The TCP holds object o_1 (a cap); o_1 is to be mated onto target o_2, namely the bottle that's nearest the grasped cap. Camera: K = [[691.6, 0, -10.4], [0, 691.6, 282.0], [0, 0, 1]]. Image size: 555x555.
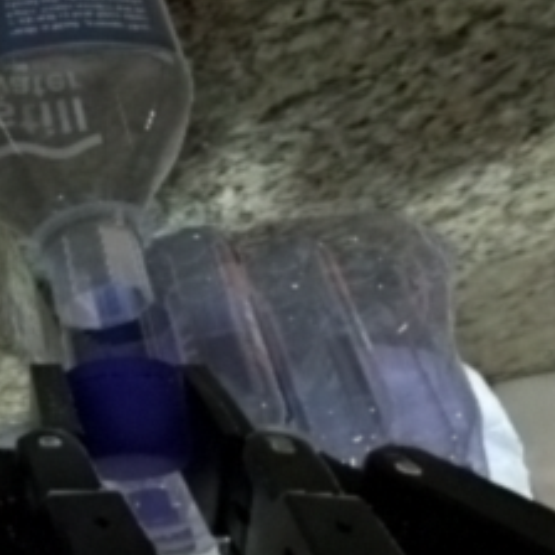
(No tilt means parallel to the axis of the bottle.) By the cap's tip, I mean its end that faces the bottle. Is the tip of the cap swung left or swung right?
It's swung right.

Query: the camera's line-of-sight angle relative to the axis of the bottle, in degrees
63.2 deg

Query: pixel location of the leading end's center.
[119, 381]

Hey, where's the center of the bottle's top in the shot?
[105, 307]

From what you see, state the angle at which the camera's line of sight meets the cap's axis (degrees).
68.3 deg

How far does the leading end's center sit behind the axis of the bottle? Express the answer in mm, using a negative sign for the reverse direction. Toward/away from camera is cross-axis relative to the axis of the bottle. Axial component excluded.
6

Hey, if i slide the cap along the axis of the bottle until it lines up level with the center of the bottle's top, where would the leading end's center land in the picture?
[105, 317]

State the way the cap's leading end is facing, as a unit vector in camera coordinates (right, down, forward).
[0.00, -0.86, 0.50]

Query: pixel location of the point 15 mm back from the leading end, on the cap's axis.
[125, 443]
